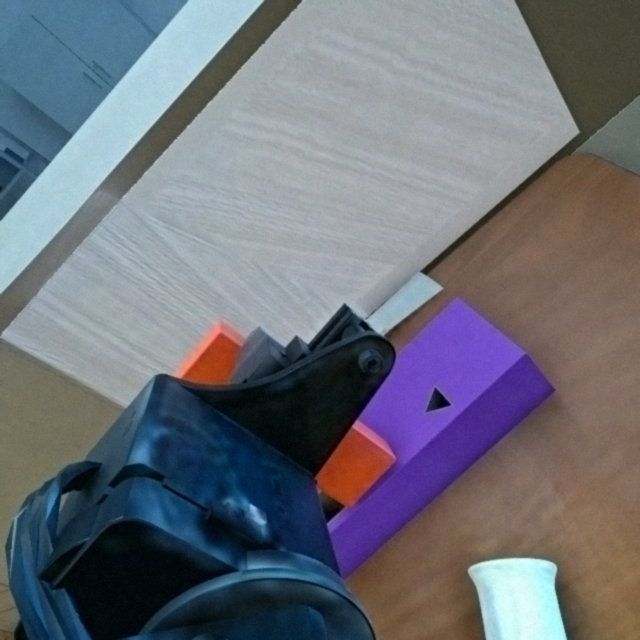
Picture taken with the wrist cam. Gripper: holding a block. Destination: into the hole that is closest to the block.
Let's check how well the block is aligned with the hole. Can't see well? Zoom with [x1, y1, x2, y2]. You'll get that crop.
[110, 260, 490, 640]
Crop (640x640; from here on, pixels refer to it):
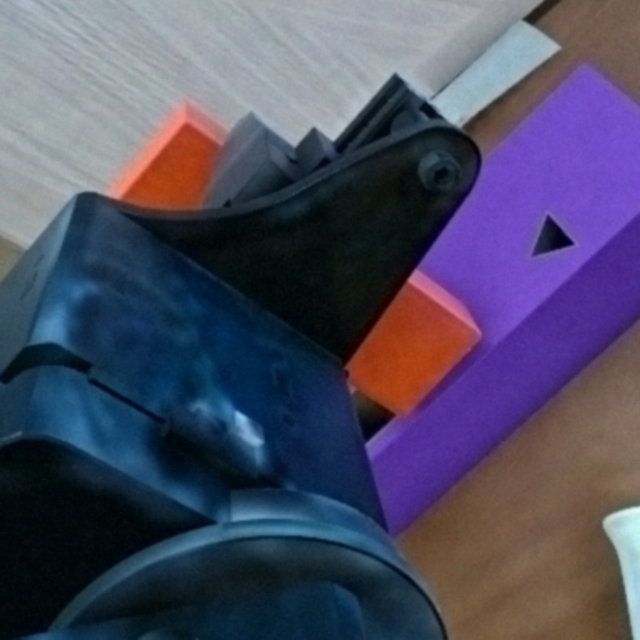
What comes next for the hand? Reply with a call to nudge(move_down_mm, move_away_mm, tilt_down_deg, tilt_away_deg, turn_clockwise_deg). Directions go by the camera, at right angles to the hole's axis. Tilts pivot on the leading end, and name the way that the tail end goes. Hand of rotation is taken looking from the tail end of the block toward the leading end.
nudge(13.4, 14.7, 6, -17, 2)
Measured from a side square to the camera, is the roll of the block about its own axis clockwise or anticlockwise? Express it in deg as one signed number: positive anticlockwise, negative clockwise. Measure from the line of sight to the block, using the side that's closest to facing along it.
-20
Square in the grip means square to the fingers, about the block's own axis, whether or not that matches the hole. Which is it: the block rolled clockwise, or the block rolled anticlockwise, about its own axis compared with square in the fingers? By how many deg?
1° clockwise
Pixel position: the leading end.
(435, 361)
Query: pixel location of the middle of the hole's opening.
(381, 396)
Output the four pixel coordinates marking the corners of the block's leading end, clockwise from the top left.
(466, 305), (483, 336), (403, 420), (391, 384)
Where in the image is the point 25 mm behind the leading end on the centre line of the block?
(361, 309)
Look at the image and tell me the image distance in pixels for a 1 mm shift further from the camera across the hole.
3.0
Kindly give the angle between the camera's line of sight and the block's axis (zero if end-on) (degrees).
55
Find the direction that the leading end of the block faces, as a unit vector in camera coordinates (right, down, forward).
[0.73, 0.59, 0.35]
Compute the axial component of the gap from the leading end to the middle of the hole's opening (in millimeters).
4.1
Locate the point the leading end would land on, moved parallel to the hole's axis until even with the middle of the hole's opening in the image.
(444, 366)
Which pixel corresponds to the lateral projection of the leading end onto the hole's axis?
(371, 392)
